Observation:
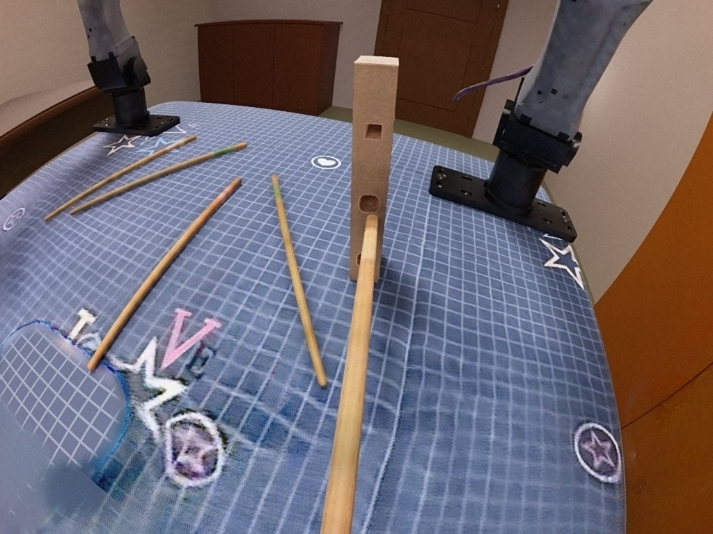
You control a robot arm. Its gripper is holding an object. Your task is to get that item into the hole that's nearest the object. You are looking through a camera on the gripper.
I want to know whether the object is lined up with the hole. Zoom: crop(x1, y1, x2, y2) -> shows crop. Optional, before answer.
crop(330, 170, 430, 270)
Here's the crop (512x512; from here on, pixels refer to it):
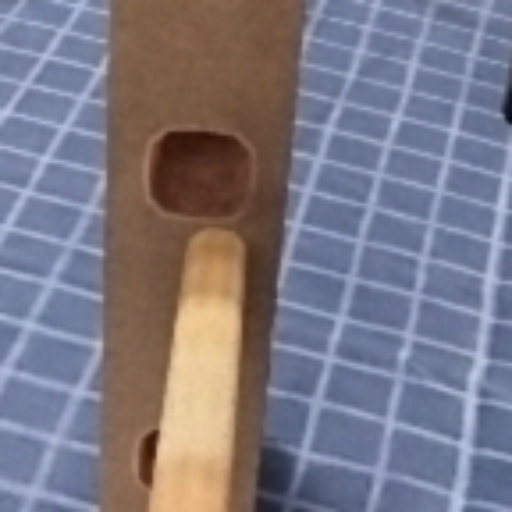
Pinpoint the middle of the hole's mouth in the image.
(200, 175)
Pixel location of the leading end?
(217, 250)
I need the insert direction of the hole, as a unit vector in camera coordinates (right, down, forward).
[0.11, -0.68, 0.72]
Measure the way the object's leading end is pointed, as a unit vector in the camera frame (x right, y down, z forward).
[0.09, -0.53, 0.84]
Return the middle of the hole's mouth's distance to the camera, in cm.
20.5 cm
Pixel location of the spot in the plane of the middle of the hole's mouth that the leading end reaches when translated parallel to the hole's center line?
(226, 175)
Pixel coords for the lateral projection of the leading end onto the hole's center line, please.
(188, 249)
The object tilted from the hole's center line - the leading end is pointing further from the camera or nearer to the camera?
Further
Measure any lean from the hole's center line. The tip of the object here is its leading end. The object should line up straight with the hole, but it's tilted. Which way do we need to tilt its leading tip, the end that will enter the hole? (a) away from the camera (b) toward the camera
b
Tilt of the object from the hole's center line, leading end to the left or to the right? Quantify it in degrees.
0°
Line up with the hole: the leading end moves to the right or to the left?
Left
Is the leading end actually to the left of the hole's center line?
No
